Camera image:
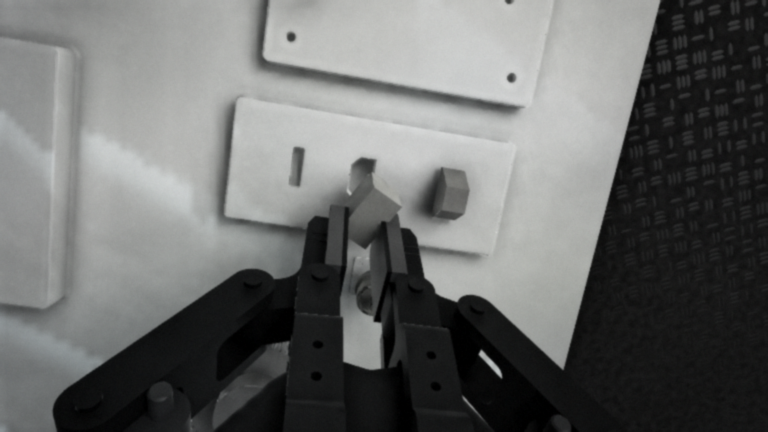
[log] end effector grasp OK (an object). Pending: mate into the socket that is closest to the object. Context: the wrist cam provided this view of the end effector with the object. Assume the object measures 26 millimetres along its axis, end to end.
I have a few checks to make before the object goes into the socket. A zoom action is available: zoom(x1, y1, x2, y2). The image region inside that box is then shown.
zoom(300, 130, 420, 250)
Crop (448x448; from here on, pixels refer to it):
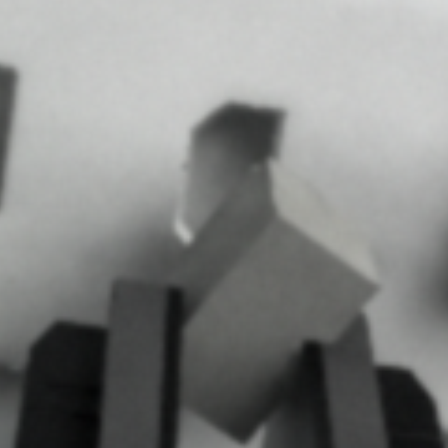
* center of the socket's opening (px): [227, 186]
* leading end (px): [246, 231]
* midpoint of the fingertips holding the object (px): [223, 411]
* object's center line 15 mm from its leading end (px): [254, 287]
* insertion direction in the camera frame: [-0.07, -0.21, 0.98]
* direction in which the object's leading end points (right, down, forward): [-0.08, -0.42, 0.90]
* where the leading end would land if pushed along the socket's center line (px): [243, 215]
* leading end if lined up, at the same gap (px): [230, 200]
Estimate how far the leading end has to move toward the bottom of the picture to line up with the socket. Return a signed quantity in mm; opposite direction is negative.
-3
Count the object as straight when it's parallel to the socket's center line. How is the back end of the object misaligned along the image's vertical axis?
Tilted down
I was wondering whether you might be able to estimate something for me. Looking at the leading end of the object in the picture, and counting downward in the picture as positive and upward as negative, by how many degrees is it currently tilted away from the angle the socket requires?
-13°
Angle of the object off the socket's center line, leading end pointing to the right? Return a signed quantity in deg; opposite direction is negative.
-1
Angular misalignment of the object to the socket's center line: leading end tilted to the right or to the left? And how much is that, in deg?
left, 1°
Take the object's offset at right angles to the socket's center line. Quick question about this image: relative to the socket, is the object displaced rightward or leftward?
It's displaced rightward.
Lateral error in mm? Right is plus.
2 mm
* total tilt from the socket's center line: 13°
